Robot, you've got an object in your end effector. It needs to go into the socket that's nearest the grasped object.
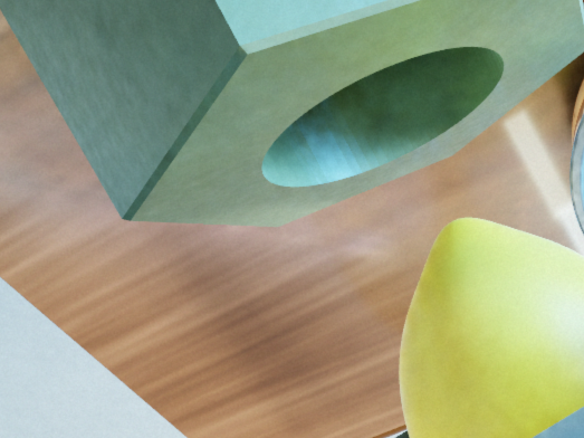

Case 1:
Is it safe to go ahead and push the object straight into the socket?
Not yet. Swing the object's rear end 2° further from the camera, pivoting on its leading end. Move the object 2.0 mm to the left. Then guide it straight in.

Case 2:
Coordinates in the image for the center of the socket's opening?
(388,123)

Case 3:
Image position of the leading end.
(453,221)

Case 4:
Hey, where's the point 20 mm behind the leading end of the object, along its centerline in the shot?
(512,341)

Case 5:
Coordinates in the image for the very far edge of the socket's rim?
(405,154)

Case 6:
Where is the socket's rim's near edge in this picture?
(362,78)

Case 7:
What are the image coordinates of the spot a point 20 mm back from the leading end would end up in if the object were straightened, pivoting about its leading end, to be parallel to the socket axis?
(514,340)

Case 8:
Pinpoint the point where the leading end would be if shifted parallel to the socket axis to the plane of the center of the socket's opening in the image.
(400,117)
